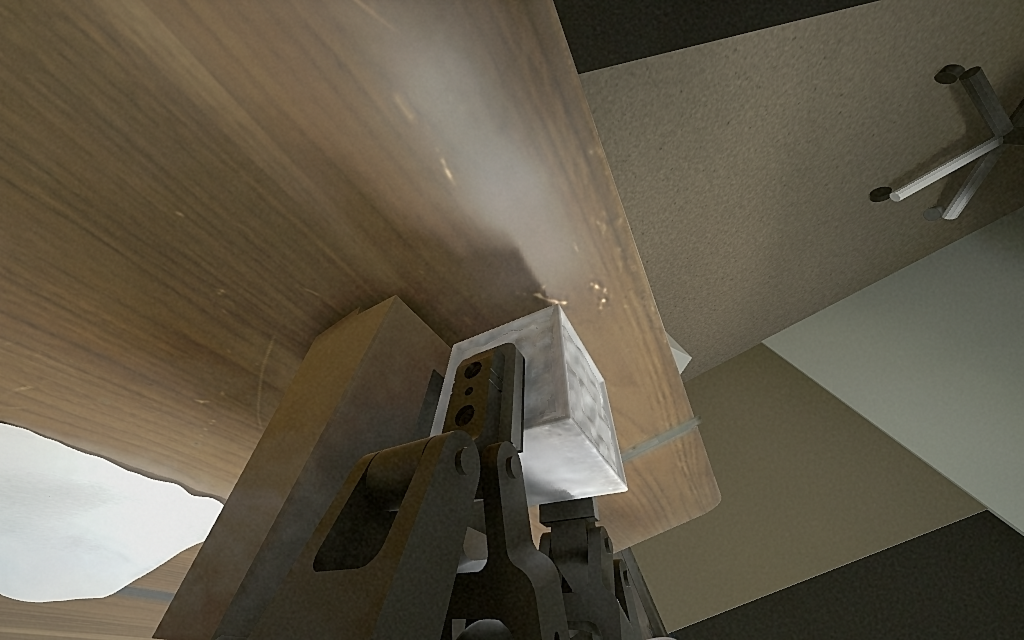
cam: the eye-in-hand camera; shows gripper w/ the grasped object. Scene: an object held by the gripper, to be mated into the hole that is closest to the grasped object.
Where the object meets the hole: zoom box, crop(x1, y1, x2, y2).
crop(300, 230, 630, 560)
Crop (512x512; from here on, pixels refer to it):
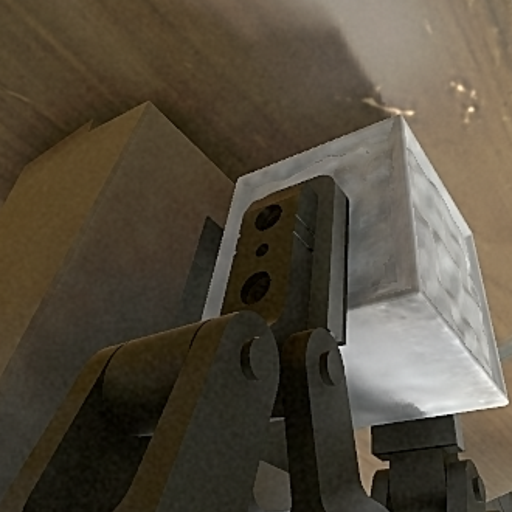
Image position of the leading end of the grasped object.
(276, 302)
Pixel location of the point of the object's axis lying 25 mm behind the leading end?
(355, 281)
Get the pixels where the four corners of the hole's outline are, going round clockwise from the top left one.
(206, 214), (307, 302), (290, 474), (148, 404)
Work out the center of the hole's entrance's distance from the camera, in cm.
15.2 cm
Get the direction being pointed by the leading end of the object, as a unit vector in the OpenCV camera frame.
[-0.86, 0.34, 0.37]
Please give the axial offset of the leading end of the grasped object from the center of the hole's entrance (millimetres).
12.3
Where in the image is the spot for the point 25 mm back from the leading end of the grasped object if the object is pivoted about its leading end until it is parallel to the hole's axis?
(355, 281)
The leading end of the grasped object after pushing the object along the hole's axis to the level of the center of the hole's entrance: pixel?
(242, 311)
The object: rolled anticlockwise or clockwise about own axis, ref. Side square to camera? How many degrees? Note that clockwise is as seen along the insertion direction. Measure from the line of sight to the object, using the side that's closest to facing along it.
36° clockwise
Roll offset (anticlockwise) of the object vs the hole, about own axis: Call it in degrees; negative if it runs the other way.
-1
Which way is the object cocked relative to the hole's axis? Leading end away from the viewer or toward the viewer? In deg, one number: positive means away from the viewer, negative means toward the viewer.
-1
